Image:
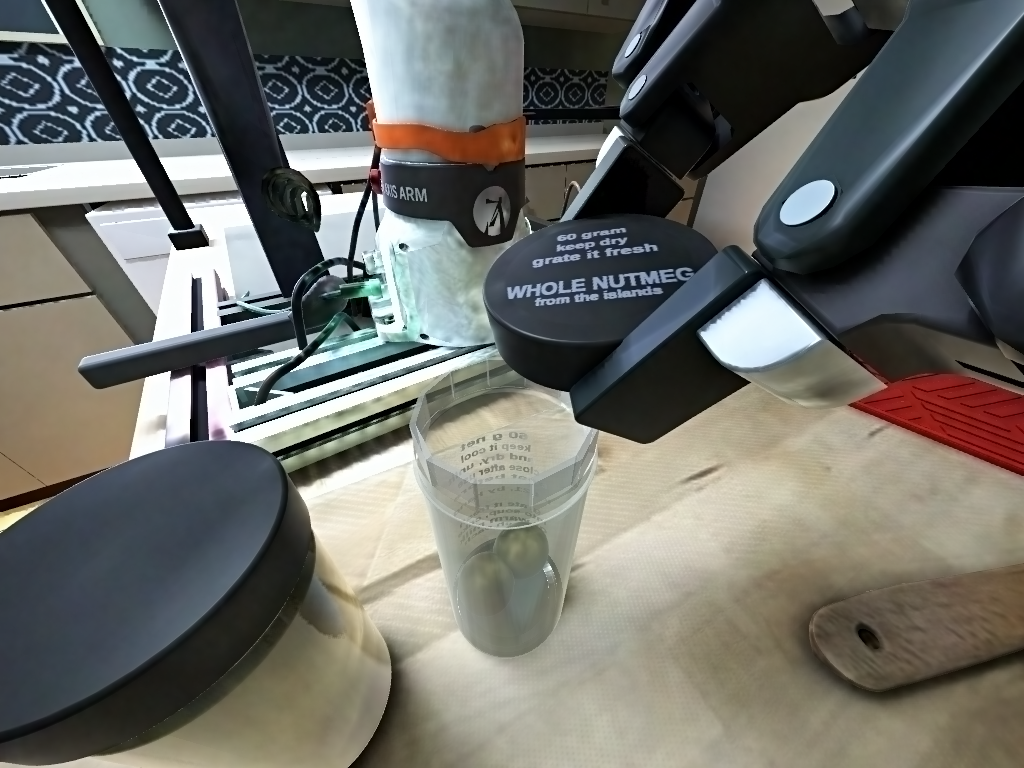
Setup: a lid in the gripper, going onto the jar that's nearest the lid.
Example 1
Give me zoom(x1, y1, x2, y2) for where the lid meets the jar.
zoom(190, 30, 780, 620)
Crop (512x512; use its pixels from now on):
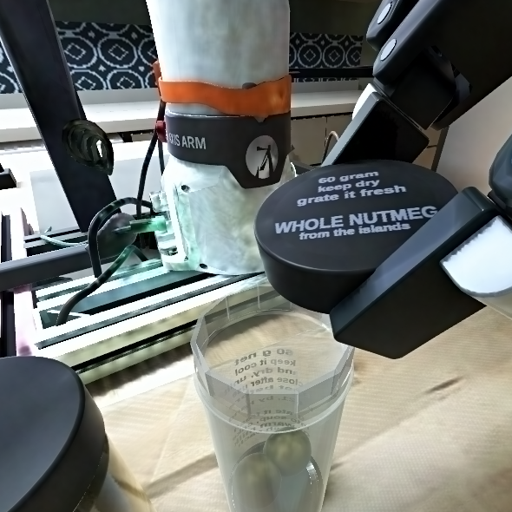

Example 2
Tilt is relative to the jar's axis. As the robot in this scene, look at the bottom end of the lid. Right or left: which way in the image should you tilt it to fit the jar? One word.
left

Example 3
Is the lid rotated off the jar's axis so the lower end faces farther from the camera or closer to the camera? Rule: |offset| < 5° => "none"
farther

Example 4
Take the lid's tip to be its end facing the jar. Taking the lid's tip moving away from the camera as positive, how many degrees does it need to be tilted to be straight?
-11.6°

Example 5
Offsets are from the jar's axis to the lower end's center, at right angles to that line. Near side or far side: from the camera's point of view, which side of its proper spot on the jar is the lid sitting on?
Far side

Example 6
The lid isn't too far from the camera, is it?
Yes, it is.

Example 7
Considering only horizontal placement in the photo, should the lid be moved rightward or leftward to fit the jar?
It should be moved leftward.

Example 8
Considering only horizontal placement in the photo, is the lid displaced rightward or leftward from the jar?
It's displaced rightward.
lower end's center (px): (350, 247)
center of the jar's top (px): (273, 327)
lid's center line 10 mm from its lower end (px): (350, 216)
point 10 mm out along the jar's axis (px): (272, 298)
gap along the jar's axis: 16.1 mm
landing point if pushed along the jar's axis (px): (343, 294)
